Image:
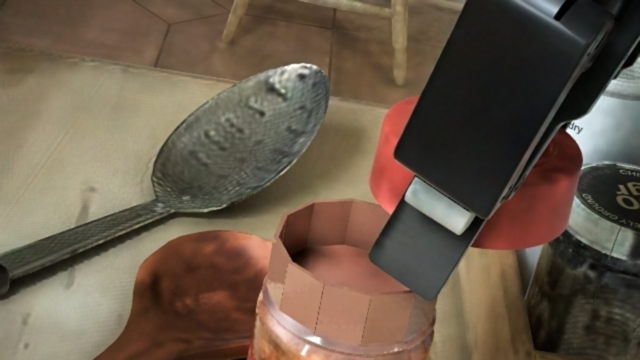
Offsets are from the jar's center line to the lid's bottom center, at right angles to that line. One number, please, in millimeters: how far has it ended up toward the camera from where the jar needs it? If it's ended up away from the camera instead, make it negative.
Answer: -6 mm
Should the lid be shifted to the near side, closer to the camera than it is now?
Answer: Yes
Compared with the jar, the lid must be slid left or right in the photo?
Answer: Left
